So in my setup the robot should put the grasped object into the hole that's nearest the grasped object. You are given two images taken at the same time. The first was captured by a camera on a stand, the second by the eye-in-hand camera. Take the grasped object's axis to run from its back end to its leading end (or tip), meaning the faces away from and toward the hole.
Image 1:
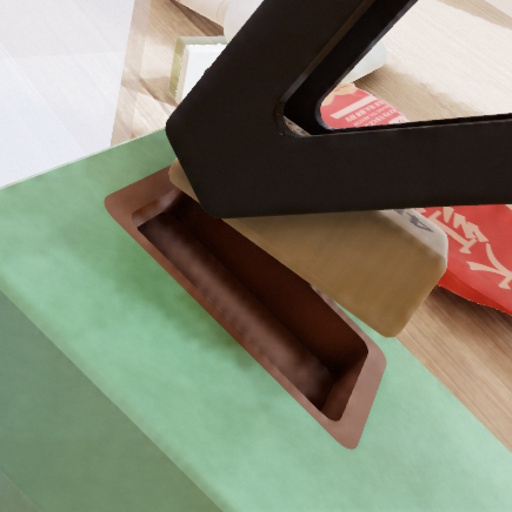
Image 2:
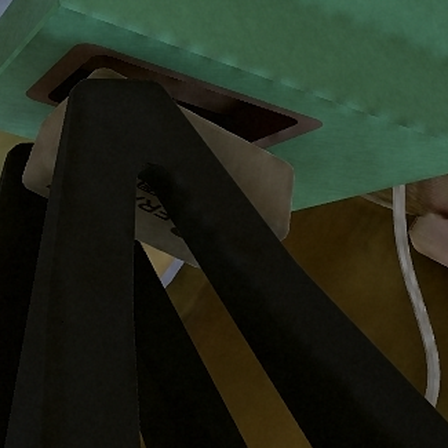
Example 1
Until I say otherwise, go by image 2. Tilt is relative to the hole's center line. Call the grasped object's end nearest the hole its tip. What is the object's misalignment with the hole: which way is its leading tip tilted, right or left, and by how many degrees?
Right, 5 degrees
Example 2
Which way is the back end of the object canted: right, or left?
It's canted left.
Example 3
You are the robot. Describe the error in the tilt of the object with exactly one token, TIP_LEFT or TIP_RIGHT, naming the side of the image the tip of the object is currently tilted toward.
TIP_RIGHT
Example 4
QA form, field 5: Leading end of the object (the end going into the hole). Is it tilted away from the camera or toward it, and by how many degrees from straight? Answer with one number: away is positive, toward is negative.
12°
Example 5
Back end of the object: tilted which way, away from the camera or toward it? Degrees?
Toward the camera, 12°
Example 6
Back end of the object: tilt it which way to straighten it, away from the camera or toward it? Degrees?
Away from the camera, 12°
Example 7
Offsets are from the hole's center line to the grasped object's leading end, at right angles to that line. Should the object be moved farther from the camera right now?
Yes
